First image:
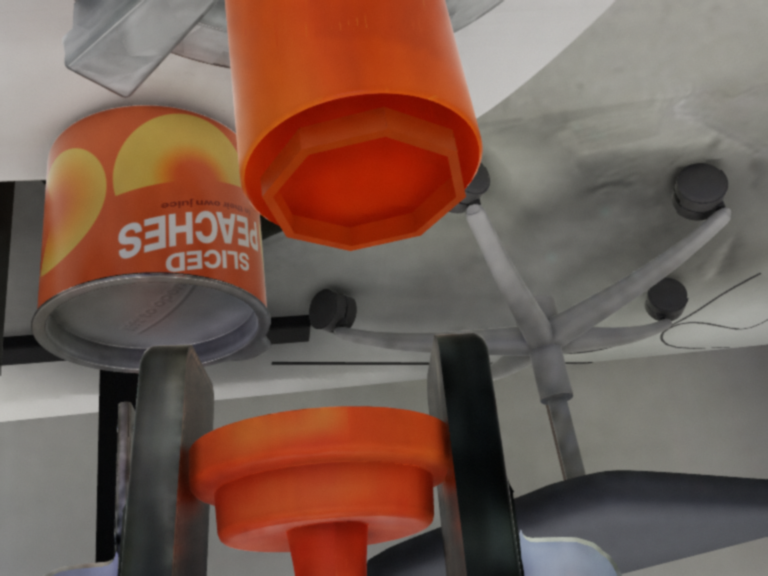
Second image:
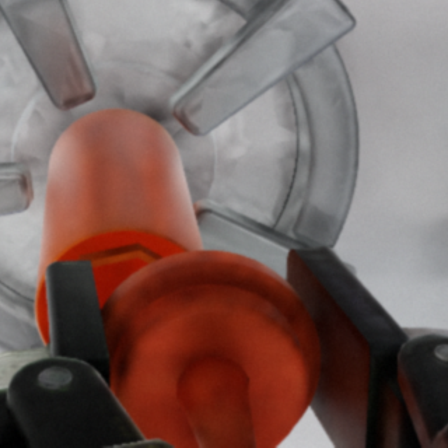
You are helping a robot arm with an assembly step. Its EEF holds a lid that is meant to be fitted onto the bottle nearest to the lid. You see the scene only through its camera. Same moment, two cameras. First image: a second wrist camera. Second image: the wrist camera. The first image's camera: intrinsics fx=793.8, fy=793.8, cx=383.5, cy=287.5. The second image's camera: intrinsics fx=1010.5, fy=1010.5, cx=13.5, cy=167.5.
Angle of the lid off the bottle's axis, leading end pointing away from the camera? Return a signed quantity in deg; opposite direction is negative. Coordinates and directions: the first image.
-3

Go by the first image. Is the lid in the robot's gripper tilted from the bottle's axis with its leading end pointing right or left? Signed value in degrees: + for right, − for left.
3

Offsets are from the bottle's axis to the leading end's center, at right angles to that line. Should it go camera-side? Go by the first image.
Yes.

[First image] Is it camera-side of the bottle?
No.

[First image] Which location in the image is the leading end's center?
x=322, y=443

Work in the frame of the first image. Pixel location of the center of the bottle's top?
x=366, y=197

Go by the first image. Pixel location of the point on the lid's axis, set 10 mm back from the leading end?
x=325, y=518

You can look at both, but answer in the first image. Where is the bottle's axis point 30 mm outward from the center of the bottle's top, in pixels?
x=396, y=393

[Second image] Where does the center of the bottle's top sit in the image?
x=125, y=321

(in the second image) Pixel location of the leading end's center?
x=200, y=352

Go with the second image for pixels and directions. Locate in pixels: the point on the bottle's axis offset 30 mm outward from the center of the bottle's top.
x=135, y=407

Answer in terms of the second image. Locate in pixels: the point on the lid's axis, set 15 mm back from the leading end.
x=219, y=400

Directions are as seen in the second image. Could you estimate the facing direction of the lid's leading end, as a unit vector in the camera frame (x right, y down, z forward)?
[0.00, -0.28, 0.96]

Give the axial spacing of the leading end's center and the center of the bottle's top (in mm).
31.7

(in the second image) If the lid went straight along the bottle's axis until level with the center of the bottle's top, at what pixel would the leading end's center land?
x=179, y=267

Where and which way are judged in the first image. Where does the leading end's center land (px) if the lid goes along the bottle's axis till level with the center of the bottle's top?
x=301, y=244
